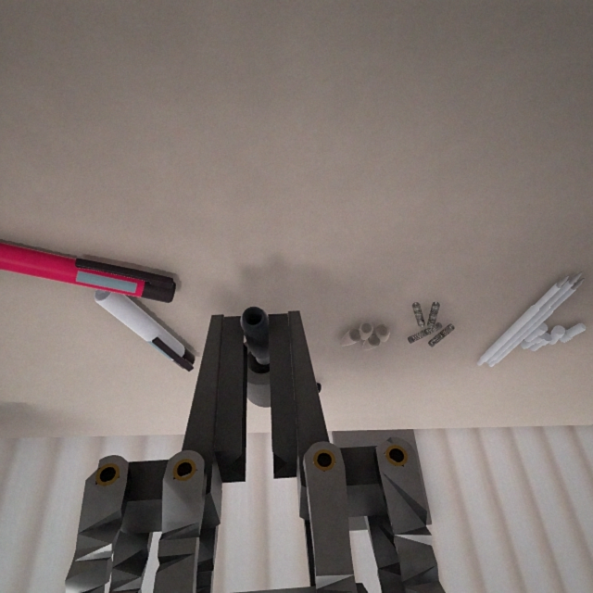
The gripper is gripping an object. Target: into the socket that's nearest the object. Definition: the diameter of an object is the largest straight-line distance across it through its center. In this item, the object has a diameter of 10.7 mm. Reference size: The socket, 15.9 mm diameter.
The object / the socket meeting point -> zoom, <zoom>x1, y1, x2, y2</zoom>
<zoom>210, 290, 380, 460</zoom>
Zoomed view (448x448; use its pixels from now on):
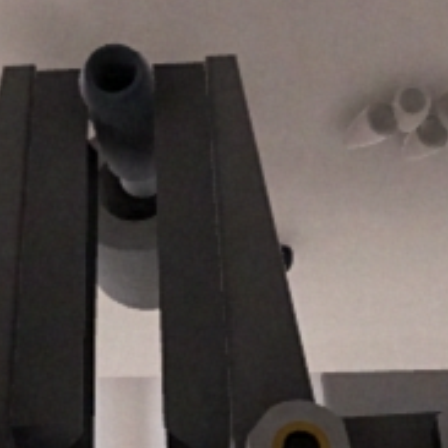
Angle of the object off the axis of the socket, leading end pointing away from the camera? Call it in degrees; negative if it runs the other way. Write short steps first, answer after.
Leading end at (143, 175)
50 mm back along its center line: (114, 72)
If it were straight, that would be at (110, 19)
The difference has a component of 49.7 px toward the camera
At about 6.14 px/mm, that's 49.7 / 6.14 = 8.1 mm
Its tail end leans asin(8.1 / 50) = 9° that way, so its leading end points away from the camera
Answer: 9
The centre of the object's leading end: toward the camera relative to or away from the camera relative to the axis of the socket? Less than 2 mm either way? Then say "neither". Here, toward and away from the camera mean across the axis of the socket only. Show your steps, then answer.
Leading end at (143, 175), socket at (136, 182)
Gap along the axis ≈ 22.2 mm
Pushed straight in, it lands at (153, 225)
Its miss has a component of 45.0 px toward the camera
Scale that way ≈ 4.73 px/mm
Offset = 45.0 / 4.73 = 9.5 mm
Answer: Toward
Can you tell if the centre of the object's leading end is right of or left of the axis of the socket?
Right
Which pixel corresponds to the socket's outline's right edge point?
(176, 173)
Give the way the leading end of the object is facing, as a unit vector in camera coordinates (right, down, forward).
[0.01, 0.41, 0.91]
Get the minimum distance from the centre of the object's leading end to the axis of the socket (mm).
9.6
